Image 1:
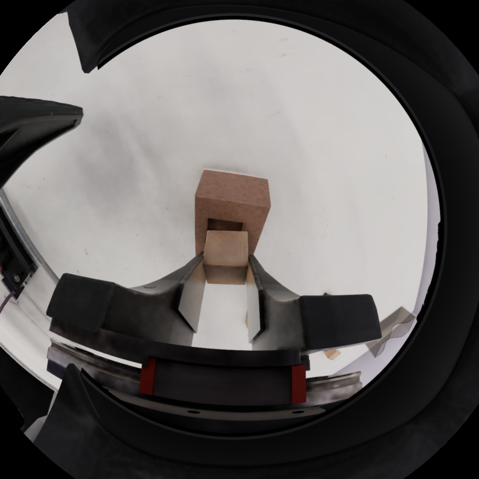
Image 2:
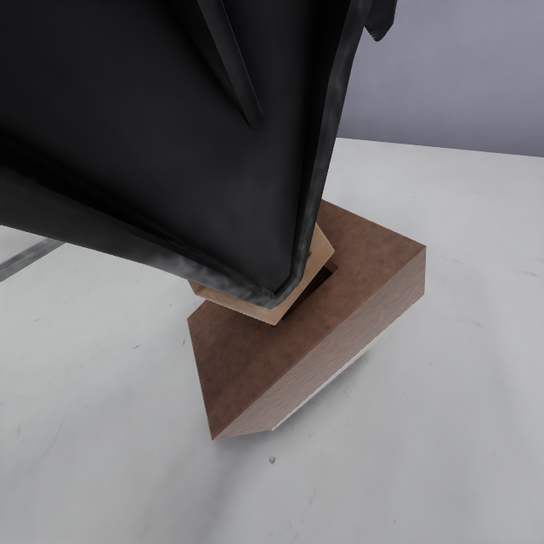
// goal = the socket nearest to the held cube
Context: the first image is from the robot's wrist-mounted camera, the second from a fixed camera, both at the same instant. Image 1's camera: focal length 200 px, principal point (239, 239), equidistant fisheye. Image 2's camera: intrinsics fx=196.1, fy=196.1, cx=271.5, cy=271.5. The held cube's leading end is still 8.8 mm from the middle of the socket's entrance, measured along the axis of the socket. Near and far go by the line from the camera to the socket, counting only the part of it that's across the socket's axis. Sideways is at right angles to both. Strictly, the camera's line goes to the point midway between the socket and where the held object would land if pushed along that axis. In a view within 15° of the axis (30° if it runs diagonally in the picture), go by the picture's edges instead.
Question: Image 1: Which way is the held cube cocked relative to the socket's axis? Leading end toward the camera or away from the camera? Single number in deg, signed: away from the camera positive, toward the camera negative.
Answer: -3

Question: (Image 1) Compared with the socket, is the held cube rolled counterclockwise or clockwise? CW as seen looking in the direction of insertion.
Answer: counterclockwise

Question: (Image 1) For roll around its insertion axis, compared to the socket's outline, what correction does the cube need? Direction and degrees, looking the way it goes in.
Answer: Clockwise 7°

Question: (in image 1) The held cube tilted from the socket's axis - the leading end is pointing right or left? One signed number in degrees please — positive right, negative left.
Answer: -2

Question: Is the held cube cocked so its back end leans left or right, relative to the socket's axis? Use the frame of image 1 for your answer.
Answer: right
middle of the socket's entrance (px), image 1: (223, 233)
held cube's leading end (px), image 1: (227, 242)
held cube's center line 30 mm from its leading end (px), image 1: (225, 276)
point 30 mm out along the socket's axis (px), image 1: (220, 264)
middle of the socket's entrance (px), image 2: (283, 273)
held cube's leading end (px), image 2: (277, 267)
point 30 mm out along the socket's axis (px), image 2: (233, 227)
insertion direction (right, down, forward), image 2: [0.53, 0.47, 0.71]
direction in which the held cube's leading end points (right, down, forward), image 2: [0.55, 0.41, 0.73]
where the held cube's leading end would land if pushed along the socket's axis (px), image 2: (288, 278)
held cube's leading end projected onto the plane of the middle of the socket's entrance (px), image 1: (228, 234)
